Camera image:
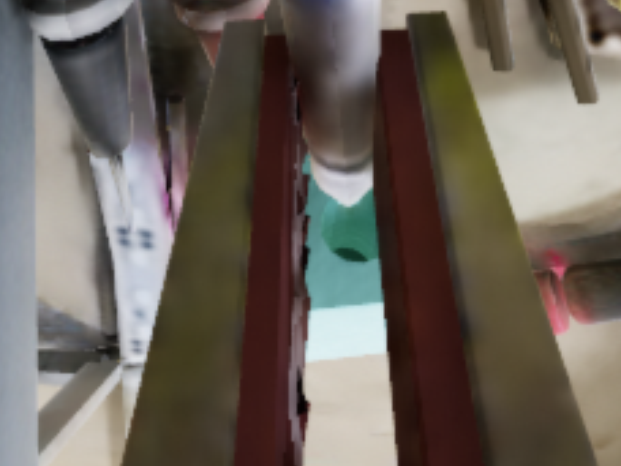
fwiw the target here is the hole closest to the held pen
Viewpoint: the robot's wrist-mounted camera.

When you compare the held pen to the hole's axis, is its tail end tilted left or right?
left
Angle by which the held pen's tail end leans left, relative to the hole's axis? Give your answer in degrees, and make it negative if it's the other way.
6
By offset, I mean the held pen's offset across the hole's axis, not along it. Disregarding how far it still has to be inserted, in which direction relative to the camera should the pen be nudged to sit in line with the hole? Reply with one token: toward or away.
toward
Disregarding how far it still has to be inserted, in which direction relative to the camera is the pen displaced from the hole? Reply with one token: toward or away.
away
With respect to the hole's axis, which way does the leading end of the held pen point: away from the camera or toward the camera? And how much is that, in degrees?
0°
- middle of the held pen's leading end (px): [348, 199]
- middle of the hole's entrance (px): [358, 224]
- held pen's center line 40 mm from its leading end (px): [334, 32]
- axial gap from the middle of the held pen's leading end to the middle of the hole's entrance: 5.9 mm
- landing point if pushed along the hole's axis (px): [345, 212]
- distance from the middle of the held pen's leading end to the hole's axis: 2.2 mm
